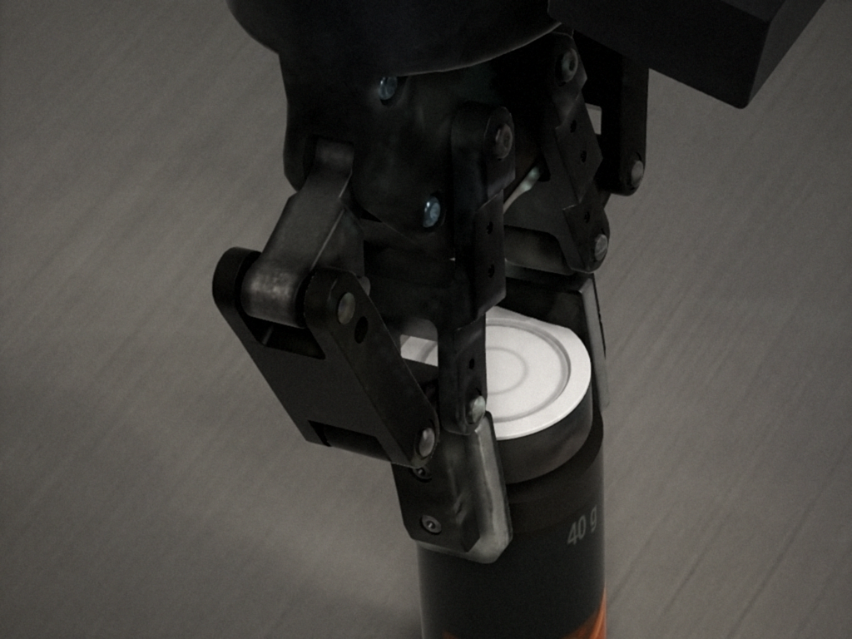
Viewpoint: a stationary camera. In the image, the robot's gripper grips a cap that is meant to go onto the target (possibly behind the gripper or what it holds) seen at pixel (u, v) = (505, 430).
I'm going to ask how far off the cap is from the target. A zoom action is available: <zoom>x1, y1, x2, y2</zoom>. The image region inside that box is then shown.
<zoom>220, 199, 660, 639</zoom>
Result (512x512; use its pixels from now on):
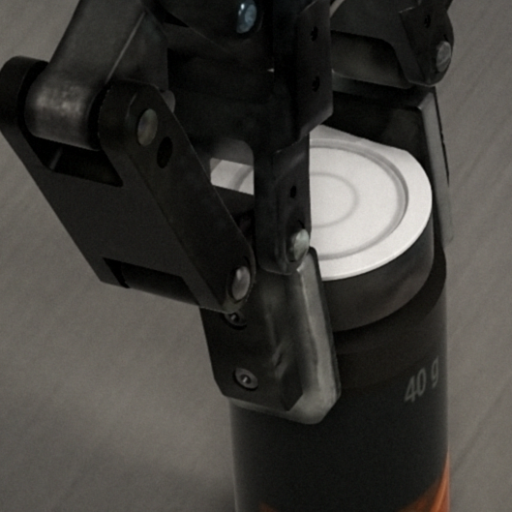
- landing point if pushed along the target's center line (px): (319, 266)
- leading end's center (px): (318, 254)
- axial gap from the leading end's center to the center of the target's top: 3.2 mm
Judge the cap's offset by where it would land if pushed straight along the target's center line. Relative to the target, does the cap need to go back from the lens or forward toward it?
Forward toward the lens, 0.8 mm.
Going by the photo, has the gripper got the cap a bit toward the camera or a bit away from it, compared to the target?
A bit away from the camera, 0.8 mm.
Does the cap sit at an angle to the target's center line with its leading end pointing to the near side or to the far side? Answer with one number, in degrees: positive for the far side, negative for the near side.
-4.8
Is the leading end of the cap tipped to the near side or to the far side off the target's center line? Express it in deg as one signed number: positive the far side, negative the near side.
-4.8
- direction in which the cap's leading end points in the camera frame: [0.06, 0.76, 0.65]
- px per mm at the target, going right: 5.7
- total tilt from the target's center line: 4.8°
